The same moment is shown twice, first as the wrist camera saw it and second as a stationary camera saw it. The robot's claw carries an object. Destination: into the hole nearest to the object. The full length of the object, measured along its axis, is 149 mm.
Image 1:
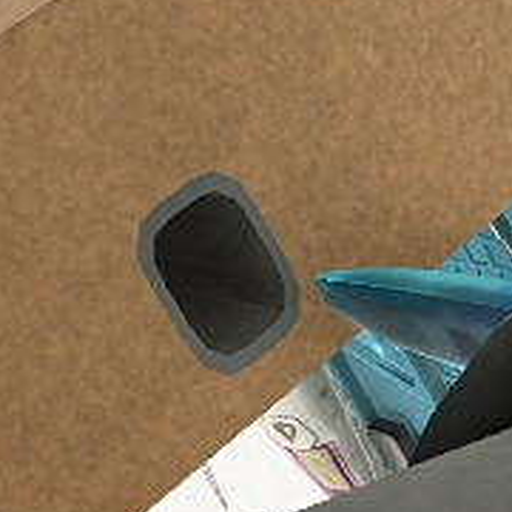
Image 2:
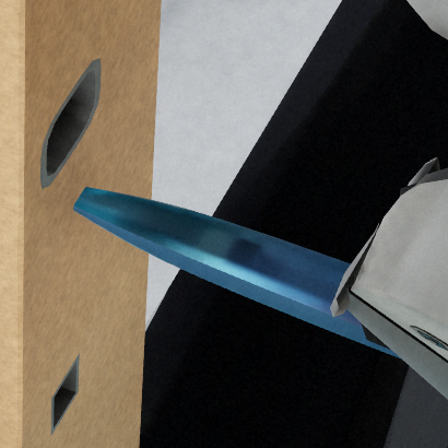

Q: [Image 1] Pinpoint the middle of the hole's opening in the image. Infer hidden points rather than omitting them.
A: (221, 274)

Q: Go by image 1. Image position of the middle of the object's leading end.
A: (327, 292)

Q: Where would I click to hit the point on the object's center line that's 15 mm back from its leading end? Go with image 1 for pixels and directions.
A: (438, 317)

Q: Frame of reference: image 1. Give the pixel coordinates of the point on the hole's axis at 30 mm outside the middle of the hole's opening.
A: (446, 323)

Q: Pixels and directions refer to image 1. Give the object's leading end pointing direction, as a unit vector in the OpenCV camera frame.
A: [-0.57, -0.10, 0.81]

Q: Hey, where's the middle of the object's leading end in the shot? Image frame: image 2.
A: (79, 198)

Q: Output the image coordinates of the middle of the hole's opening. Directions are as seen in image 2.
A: (71, 123)

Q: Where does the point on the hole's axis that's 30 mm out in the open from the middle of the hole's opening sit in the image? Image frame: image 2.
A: (313, 212)

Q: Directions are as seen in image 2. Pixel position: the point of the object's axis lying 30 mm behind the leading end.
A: (322, 290)

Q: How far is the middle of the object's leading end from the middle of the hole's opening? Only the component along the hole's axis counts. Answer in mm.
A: 3.8 mm

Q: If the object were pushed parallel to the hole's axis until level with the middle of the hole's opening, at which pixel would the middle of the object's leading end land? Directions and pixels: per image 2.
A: (49, 187)

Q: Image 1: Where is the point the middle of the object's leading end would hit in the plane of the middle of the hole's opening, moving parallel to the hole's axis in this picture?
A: (303, 286)

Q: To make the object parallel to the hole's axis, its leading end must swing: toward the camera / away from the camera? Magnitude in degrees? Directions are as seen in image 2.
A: Toward, 1°

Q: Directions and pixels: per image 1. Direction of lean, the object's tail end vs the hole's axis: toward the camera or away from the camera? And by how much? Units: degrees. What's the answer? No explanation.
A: 0°
